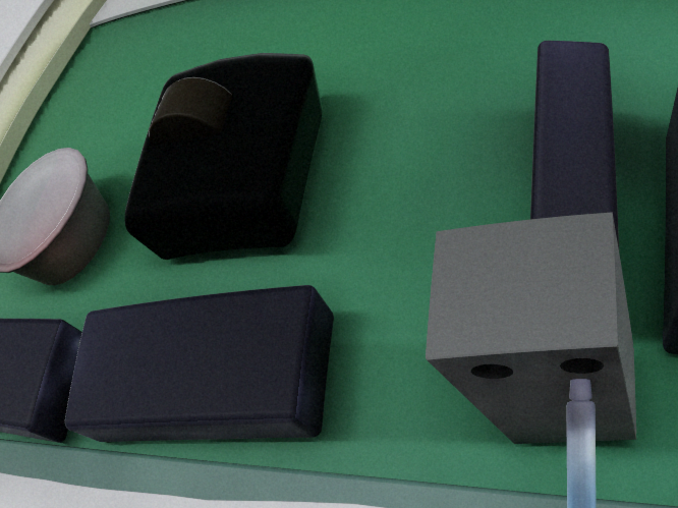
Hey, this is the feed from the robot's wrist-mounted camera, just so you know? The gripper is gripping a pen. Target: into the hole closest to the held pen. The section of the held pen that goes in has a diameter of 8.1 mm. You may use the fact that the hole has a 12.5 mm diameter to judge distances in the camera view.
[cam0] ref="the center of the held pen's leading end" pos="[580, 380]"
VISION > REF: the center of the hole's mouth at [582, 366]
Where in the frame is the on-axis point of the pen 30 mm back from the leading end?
[581, 487]
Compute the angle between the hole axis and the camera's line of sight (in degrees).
69.4 deg
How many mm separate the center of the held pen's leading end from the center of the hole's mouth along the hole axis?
4 mm
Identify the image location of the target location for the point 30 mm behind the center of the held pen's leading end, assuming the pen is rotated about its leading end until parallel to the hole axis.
[581, 485]
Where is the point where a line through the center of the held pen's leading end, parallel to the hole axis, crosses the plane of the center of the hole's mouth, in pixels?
[580, 366]
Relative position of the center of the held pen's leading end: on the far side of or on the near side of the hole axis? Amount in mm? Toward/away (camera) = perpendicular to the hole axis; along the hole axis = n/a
0 mm
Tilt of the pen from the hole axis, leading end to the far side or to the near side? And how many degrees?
near side, 10.1 deg
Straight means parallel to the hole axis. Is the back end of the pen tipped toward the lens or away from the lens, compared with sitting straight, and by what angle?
Away from the lens, 10.1°
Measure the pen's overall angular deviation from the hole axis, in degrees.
10.1 deg
